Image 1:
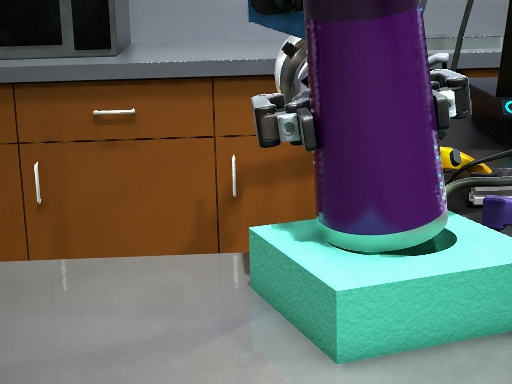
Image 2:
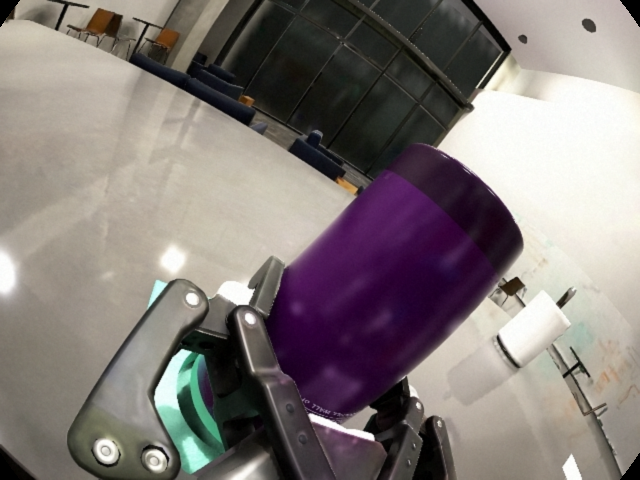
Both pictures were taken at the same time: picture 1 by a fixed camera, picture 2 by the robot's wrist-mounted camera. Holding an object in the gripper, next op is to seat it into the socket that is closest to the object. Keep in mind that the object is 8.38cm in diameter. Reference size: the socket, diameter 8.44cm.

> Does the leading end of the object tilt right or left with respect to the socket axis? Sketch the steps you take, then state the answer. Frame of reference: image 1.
Leading end at (382, 222)
50 mm back along its center line: (375, 150)
If it were straight, that would be at (382, 146)
The difference has a component of 7.3 px left
At about 1.61 px/mm, that's 7.3 / 1.61 = 4.5 mm
Its tail end leans asin(4.5 / 50) = 5° that way, so its leading end points right
Answer: right

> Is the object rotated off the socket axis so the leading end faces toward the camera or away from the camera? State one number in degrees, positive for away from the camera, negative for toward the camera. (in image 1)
10
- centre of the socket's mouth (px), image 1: (390, 236)
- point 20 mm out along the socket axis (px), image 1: (390, 206)
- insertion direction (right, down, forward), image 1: [0.03, 0.97, 0.24]
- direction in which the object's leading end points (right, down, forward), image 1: [0.14, 0.91, 0.39]
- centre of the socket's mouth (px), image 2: (241, 395)
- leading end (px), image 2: (253, 397)
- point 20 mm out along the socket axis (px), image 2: (254, 384)
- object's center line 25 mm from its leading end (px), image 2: (276, 379)
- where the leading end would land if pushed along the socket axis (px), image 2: (247, 401)
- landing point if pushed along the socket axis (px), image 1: (382, 235)

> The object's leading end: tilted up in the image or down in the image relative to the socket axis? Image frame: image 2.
down

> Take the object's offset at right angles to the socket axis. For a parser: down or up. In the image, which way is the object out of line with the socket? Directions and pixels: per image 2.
down

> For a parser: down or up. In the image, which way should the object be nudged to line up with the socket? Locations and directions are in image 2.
up
